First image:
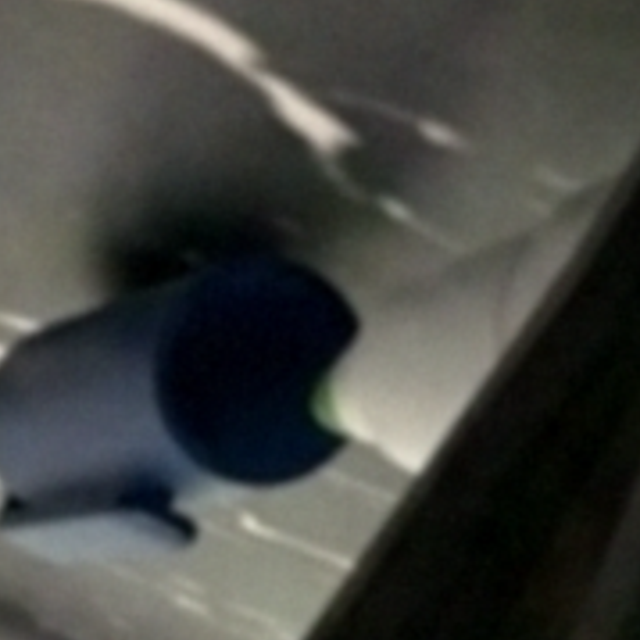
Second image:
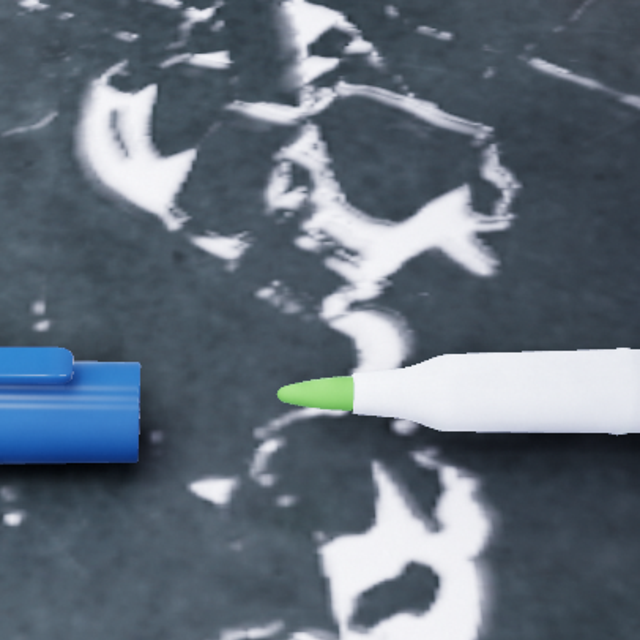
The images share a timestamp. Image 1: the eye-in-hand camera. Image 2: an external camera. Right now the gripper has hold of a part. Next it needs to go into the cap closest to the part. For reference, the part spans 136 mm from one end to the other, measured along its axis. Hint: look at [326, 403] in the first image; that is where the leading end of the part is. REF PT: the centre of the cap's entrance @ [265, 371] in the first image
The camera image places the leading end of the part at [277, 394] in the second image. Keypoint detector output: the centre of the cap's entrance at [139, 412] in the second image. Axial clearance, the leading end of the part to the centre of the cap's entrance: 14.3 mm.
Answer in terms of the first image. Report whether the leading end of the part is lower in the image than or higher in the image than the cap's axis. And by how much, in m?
Lower, 0.002 m
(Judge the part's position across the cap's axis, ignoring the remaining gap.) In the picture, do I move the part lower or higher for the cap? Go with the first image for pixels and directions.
Move it higher in the picture.
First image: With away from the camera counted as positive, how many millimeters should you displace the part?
2 mm
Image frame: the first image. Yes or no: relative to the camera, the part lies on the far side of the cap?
No
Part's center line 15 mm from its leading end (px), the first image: [435, 377]
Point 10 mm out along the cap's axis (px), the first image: [326, 355]
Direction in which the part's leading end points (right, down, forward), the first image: [-0.39, 0.29, 0.87]
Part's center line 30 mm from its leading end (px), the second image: [578, 391]
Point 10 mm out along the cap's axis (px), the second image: [233, 412]
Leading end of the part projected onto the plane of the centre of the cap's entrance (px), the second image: [139, 394]
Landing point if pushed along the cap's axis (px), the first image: [238, 422]
